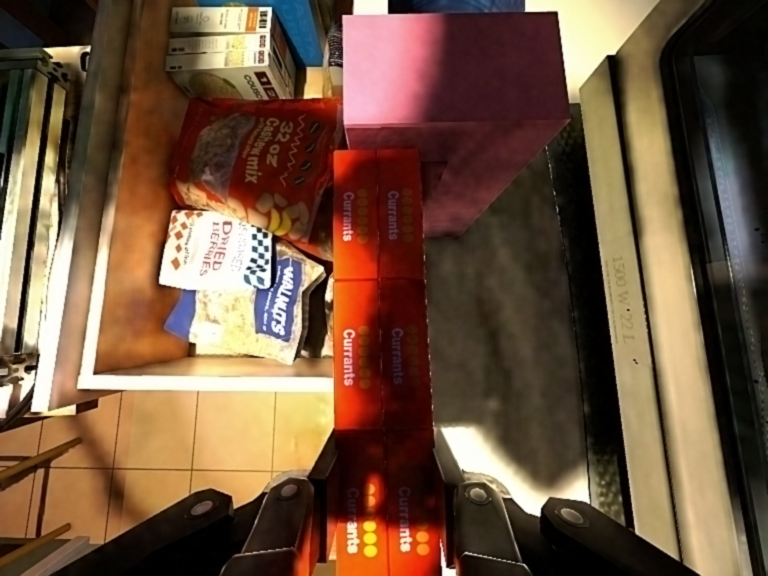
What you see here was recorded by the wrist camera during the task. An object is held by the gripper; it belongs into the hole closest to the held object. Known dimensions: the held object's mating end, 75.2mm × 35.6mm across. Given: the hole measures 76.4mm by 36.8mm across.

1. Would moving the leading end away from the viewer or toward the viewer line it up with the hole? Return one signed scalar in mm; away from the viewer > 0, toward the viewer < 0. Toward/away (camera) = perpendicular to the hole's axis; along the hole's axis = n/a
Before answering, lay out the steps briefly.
Leading end at [378, 193], hole at [402, 200]
Gap along the axis ≈ 2.2 mm
Pushed straight in, it lands at [378, 190]
Its miss has a component of 11.4 px toward the viewer
Scale that way ≈ 0.82 px/mm
Offset = 11.4 / 0.82 = 13.9 mm
Final answer: 13.9
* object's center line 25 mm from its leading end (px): [379, 237]
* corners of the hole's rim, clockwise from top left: [368, 162], [448, 160], [422, 223], [374, 224]
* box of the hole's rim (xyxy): [368, 160, 448, 224]
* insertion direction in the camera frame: [-0.03, -0.99, 0.11]
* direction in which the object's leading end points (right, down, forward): [-0.03, -0.99, 0.12]
